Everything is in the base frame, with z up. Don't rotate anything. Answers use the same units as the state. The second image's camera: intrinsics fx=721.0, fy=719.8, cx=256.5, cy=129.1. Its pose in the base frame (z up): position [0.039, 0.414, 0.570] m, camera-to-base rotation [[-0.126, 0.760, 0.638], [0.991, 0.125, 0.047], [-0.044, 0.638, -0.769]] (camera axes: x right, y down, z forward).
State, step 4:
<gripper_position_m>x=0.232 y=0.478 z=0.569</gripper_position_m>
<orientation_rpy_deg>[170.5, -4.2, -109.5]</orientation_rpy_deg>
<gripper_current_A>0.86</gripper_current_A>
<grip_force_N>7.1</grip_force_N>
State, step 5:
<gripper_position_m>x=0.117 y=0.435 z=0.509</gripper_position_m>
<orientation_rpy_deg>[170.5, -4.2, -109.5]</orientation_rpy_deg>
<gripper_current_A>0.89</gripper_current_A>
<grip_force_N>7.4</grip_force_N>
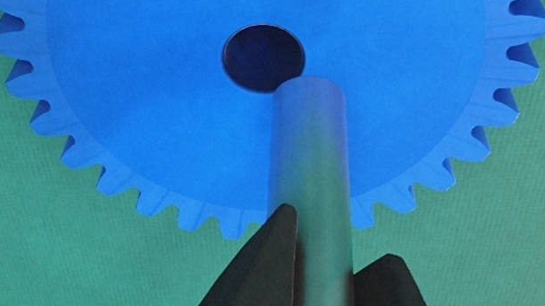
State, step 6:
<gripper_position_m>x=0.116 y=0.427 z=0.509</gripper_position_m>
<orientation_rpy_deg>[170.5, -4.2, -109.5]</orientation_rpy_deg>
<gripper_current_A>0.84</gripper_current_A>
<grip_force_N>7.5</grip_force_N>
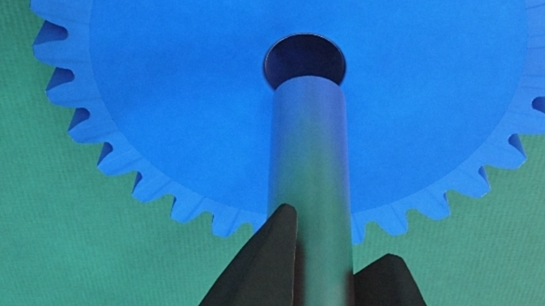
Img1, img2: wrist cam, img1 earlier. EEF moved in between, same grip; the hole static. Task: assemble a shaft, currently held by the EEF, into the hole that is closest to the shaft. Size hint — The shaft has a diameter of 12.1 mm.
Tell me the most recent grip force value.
7.5 N
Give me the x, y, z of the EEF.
x=0.116 y=0.427 z=0.509
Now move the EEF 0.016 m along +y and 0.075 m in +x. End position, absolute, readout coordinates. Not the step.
x=0.191 y=0.443 z=0.509
